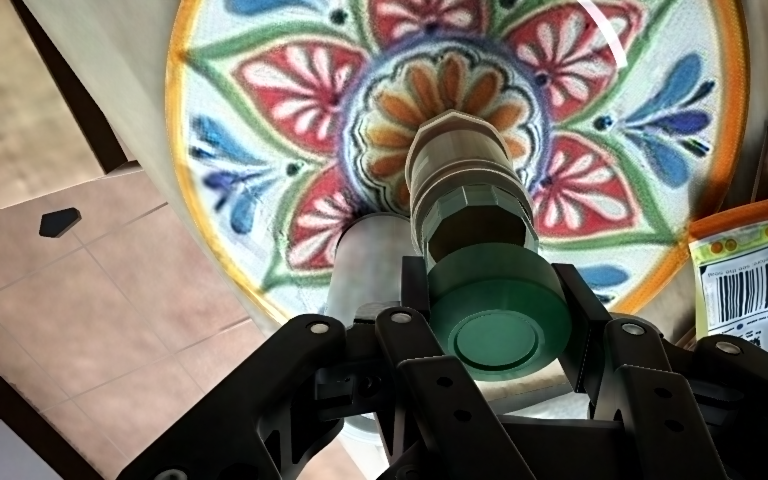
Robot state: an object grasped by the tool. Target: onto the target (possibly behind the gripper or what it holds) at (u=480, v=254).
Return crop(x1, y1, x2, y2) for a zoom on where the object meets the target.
crop(340, 140, 640, 440)
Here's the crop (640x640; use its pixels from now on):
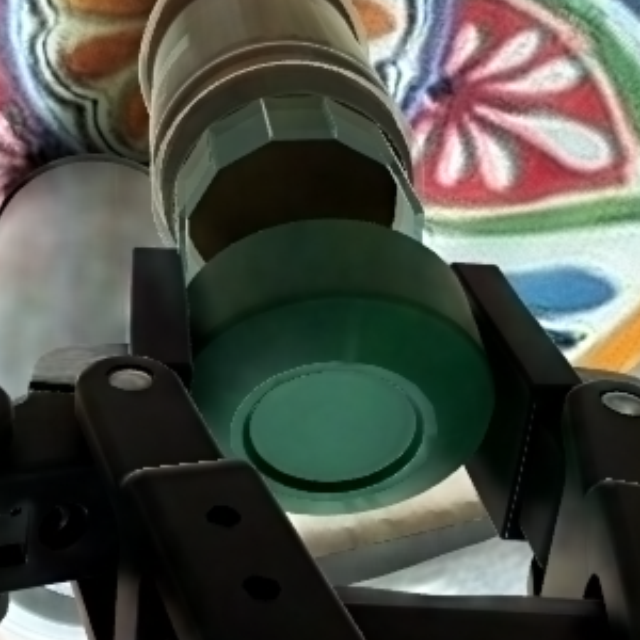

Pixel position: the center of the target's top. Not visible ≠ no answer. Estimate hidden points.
(300, 244)

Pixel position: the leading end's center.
(318, 332)

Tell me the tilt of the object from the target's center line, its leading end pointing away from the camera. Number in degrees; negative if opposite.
-11.0

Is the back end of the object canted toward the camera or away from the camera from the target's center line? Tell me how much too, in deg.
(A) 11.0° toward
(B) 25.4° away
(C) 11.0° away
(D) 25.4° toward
C

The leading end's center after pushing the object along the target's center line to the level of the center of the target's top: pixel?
(311, 306)

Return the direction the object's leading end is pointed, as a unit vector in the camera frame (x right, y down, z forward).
[0.06, -0.61, 0.79]

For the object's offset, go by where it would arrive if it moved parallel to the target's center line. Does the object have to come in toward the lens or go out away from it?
in

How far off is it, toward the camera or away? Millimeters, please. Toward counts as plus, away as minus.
-10.2 mm

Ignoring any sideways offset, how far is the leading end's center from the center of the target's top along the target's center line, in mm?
7.1 mm

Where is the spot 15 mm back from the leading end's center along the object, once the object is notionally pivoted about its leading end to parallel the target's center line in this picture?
(335, 394)

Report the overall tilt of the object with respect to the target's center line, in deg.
12.0°
